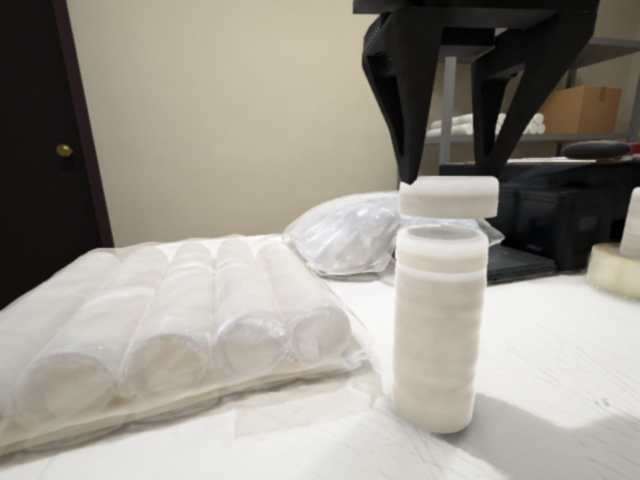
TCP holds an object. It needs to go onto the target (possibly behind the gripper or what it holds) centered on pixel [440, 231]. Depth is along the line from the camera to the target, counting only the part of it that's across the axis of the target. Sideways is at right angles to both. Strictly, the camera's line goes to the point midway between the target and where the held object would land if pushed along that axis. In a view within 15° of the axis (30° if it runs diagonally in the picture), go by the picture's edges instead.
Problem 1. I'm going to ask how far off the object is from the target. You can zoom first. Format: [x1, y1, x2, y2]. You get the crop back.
[350, 120, 550, 320]
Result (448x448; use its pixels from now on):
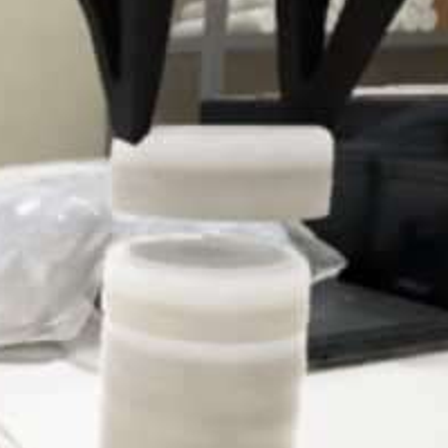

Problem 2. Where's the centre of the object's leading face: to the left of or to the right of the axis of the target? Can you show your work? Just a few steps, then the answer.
Leading end at x=212, y=207, target at x=203, y=249
Gap along the axis ≈ 12.3 mm
Pushed straight on, it lands at x=209, y=253
Its miss has a component of 6.0 px to the right
Scale that way ≈ 3.97 px/mm
Offset = 6.0 / 3.97 = 1.5 mm
So: Right

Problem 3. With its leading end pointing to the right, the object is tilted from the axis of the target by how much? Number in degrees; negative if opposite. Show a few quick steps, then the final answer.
Leading end at x=212, y=207
20 mm back along its center line: x=217, y=130
If it were straight, that would be at x=217, y=130
The difference has a component of 0.3 px to the right
At about 4.2 px/mm, that's 0.3 / 4.2 = 0.1 mm
Its tail end leans asin(0.1 / 20) = 0° that way
So: 0

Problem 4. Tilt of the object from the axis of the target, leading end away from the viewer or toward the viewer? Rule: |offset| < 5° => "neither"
neither

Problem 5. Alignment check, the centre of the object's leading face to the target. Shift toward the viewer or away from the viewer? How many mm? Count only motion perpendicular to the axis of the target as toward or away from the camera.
Can't tell exactly from this view: somewhere between 0.0 mm and 12.0 mm away. I'd look again from closer, or from another side.

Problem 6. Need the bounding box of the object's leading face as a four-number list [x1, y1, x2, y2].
[108, 197, 328, 221]

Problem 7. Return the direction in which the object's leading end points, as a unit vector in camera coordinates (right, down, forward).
[0.01, 0.98, 0.20]

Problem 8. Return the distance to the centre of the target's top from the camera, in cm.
20.6 cm

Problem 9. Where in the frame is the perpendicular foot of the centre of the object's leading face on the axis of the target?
x=206, y=205
